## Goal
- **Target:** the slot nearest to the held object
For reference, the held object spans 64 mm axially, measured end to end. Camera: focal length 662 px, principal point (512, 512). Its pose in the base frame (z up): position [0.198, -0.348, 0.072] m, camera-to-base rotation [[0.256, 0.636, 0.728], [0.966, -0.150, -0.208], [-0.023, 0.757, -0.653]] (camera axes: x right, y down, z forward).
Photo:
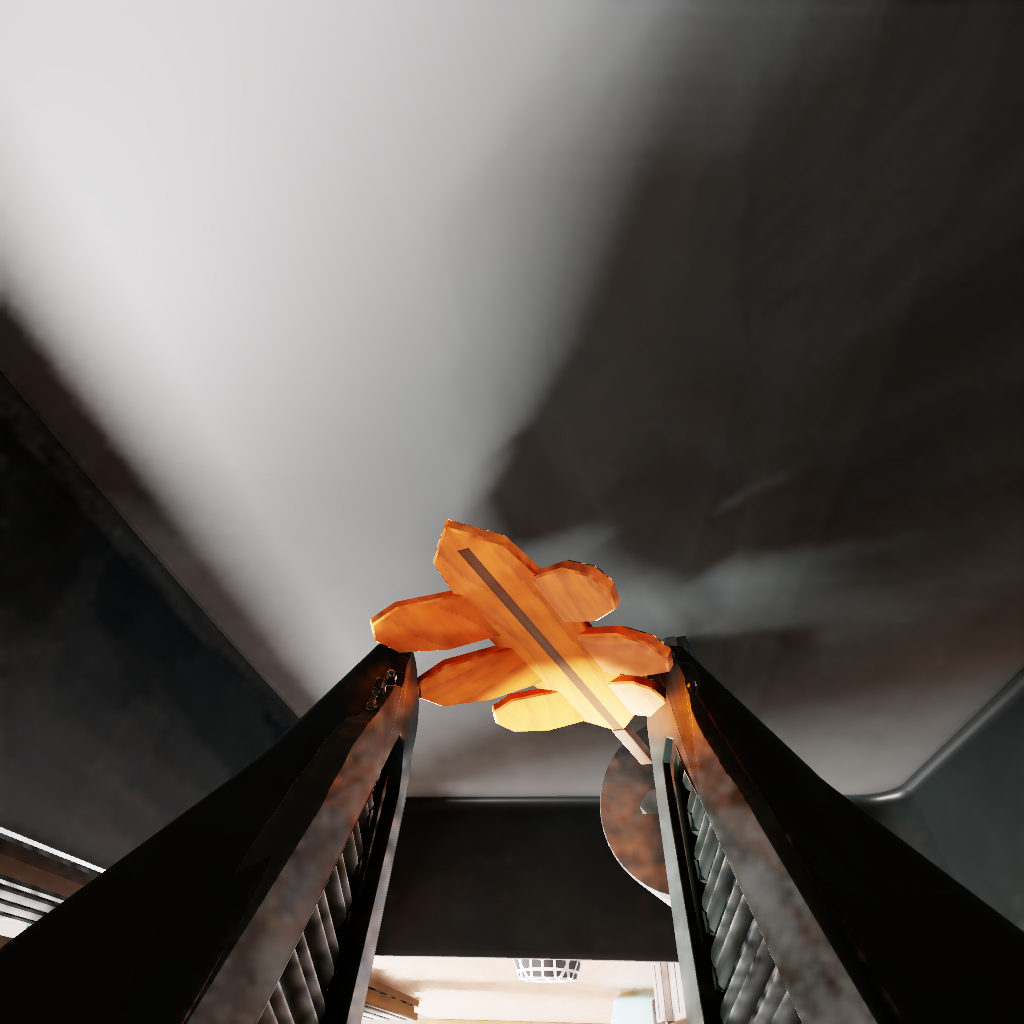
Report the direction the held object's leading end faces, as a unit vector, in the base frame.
[0.97, 0.24, 0.08]
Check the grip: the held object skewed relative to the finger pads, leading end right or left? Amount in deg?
29° right
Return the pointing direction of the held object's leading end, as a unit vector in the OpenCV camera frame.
[0.48, 0.64, 0.60]
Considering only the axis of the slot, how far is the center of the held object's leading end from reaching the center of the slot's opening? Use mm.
5.0 mm
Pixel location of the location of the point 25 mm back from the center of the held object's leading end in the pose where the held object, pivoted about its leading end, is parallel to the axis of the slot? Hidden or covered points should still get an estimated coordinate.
(599, 699)
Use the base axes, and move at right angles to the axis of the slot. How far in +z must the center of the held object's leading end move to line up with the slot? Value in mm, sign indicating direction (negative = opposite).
5.8
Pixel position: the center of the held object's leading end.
(647, 759)
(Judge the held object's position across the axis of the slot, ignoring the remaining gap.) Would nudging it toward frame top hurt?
Yes
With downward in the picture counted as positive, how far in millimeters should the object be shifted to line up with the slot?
+5.9 mm
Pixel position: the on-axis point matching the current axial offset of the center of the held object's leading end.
(674, 790)
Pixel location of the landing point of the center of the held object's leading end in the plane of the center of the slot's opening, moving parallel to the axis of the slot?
(655, 768)
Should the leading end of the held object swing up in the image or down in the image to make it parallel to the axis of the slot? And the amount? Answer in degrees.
5° up
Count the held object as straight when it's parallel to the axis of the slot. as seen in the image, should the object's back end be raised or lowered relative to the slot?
it should be lowered.
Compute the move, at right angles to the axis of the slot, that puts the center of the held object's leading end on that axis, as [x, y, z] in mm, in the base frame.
[-0.7, 3.9, 5.8]
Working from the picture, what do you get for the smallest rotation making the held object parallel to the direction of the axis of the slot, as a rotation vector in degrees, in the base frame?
[-1, 4, -4]
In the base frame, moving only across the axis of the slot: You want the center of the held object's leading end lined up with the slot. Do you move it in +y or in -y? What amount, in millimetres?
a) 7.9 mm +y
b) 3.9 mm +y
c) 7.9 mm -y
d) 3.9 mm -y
b
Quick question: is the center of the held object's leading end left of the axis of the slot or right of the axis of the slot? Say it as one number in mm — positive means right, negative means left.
-3.8
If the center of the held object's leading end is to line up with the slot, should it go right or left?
Right
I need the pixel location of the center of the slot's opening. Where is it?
(681, 800)
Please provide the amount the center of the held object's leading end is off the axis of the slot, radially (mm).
7.0
